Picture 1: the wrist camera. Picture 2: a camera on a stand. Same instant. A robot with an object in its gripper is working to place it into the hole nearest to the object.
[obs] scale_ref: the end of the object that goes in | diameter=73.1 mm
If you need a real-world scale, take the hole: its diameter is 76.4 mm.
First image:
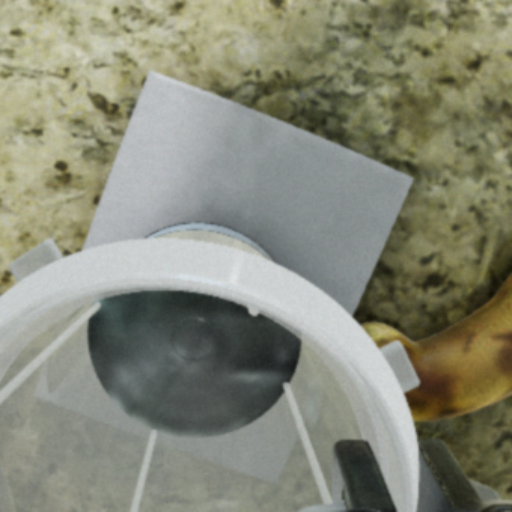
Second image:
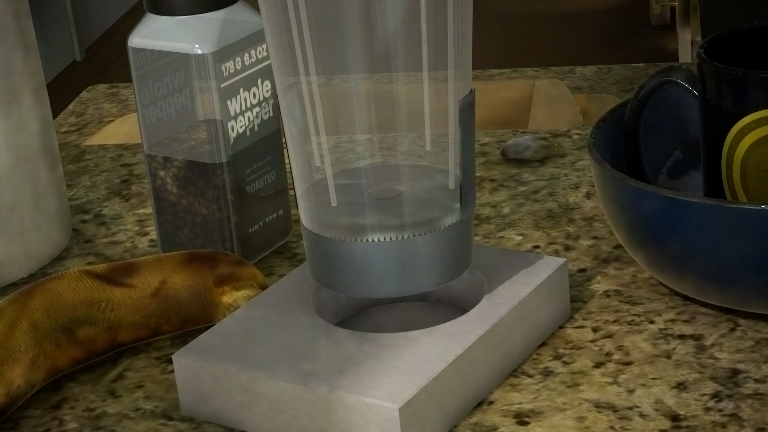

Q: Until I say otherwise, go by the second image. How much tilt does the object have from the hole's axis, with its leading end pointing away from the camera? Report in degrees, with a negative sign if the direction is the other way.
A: -1
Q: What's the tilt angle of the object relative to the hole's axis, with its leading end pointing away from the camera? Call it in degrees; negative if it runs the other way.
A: -1
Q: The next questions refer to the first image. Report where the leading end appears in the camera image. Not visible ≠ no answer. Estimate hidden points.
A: (197, 314)
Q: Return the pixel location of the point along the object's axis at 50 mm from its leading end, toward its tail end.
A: (191, 354)
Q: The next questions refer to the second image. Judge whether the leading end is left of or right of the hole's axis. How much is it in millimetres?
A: left, 1.8 mm
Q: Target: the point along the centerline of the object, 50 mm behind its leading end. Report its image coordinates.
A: (381, 153)
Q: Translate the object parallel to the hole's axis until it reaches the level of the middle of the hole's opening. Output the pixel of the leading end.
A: (395, 296)
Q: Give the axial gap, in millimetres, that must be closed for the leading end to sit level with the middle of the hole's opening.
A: 15.8 mm
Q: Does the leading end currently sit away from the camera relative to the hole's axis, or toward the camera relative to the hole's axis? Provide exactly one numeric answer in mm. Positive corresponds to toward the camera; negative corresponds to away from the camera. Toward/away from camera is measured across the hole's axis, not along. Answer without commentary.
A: 4.4
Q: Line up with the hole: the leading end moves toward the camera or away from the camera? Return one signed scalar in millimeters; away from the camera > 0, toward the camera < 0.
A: 4.4
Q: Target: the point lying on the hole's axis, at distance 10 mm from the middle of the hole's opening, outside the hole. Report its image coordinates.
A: (396, 271)
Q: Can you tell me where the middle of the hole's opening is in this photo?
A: (398, 291)
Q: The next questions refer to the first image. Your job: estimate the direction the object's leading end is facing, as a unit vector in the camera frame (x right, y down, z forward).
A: [-0.01, -0.37, 0.93]
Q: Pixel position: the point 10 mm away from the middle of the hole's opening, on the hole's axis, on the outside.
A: (196, 323)
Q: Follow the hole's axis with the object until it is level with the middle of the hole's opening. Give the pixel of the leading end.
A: (199, 305)
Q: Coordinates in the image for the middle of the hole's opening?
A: (197, 316)
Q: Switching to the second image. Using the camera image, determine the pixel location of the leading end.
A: (391, 263)
